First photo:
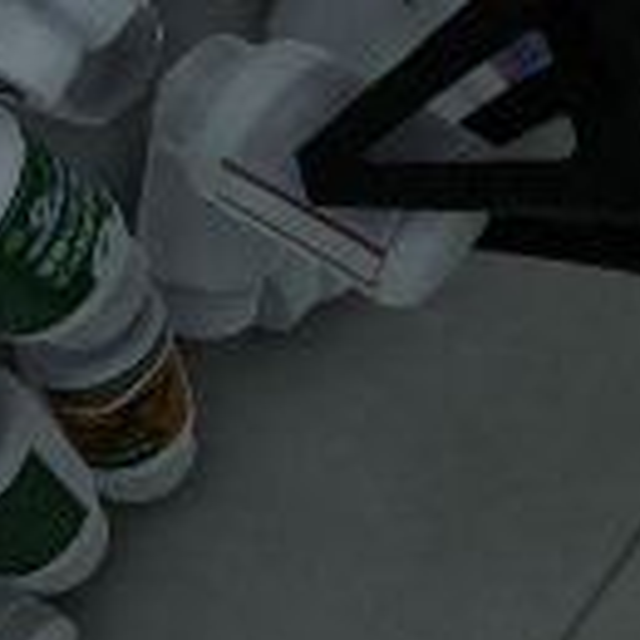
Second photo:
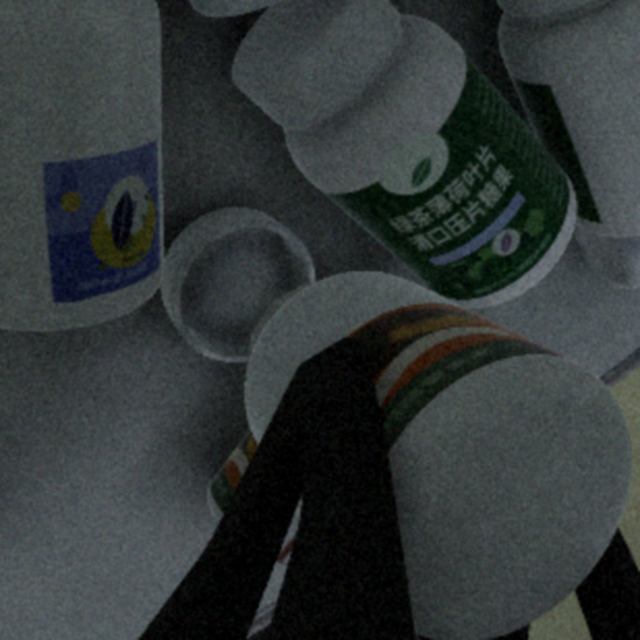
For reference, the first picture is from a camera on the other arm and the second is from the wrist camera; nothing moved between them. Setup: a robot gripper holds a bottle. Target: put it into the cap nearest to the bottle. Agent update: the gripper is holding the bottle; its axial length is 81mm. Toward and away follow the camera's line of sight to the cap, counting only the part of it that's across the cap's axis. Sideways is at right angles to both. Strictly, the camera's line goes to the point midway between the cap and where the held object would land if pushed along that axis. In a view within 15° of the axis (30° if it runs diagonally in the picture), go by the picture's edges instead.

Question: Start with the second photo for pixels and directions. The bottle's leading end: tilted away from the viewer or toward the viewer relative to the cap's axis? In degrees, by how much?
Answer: 8.2° away
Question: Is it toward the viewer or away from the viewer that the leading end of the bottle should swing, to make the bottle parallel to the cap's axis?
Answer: toward
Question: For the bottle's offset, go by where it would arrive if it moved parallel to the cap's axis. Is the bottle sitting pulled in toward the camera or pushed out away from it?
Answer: Pushed out away from the camera, 3.9 mm.
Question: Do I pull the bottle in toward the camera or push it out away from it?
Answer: Pull it in toward the camera, 3.9 mm.
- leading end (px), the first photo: (196,90)
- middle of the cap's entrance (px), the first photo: (111,60)
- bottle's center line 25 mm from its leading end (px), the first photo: (272,129)
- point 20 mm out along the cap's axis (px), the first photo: (165,77)
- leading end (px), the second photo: (318,353)
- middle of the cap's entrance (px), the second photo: (247,294)
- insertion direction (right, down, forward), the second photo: [-0.37, -0.40, 0.84]
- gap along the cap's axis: 34.9 mm
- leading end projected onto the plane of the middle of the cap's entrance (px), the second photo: (264,296)
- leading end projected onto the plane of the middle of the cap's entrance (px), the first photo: (99,60)
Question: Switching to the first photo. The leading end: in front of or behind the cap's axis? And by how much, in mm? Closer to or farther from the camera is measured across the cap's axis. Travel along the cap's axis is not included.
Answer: 4.8 mm in front
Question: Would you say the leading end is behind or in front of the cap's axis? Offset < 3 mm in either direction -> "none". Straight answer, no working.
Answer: in front
